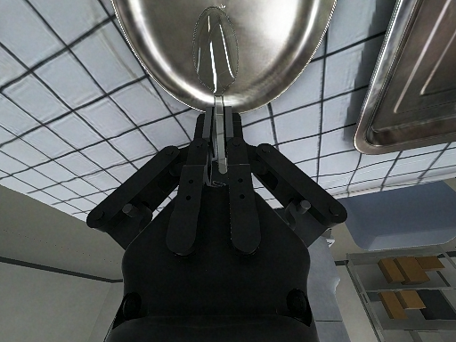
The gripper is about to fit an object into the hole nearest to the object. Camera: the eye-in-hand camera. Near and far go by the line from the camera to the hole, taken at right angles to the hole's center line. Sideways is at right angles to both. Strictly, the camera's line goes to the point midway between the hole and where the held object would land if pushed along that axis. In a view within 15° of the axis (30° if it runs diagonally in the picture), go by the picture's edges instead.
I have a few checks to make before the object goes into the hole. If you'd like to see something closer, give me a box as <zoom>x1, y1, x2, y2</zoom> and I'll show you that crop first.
<zoom>160, 120, 260, 220</zoom>
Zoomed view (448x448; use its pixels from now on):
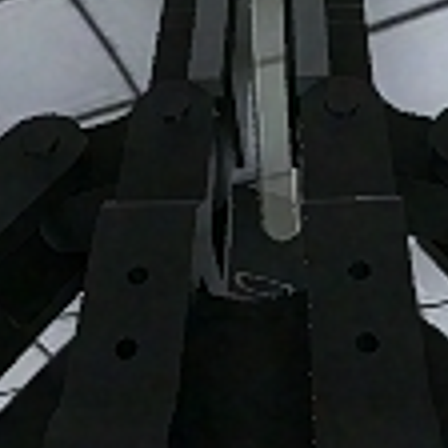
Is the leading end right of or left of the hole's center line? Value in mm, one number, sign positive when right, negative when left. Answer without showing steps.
-1.6
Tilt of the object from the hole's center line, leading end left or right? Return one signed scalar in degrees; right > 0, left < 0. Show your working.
Leading end at (283, 240)
50 mm back along its center line: (271, 66)
If it were straight, that would be at (365, 92)
The difference has a component of 95.1 px left
At about 4.78 px/mm, that's 95.1 / 4.78 = 19.9 mm
Its rear end leans asin(19.9 / 50) = 23° that way, so its leading end points right
=> 23
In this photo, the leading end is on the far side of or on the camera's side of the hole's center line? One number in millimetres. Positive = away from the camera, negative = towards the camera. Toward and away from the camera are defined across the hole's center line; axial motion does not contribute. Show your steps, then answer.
Leading end at (283, 240), hole at (264, 286)
Gap along the axis ≈ 14.9 mm
Pushed straight in, it lands at (264, 274)
Its miss has a component of 10.1 px away from the camera
Scale that way ≈ 2.79 px/mm
Offset = 10.1 / 2.79 = 3.6 mm
=> 3.6
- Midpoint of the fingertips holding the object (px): (266, 5)
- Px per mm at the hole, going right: 3.7
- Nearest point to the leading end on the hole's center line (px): (284, 252)
